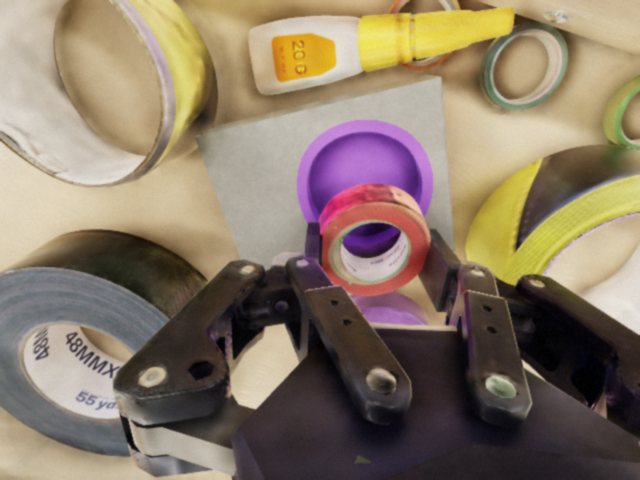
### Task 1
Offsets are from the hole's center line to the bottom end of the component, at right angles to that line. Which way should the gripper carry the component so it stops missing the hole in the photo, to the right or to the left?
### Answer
It should carry it to the left.
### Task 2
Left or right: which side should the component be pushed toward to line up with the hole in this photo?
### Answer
left
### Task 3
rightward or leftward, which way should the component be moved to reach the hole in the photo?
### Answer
leftward
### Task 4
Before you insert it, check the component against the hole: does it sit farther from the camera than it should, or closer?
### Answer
Farther
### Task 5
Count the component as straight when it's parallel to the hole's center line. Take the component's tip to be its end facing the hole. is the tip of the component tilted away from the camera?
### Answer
no
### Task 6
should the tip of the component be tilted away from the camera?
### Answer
yes
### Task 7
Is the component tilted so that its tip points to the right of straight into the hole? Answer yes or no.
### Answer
no
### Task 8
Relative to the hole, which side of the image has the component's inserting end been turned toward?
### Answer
Left
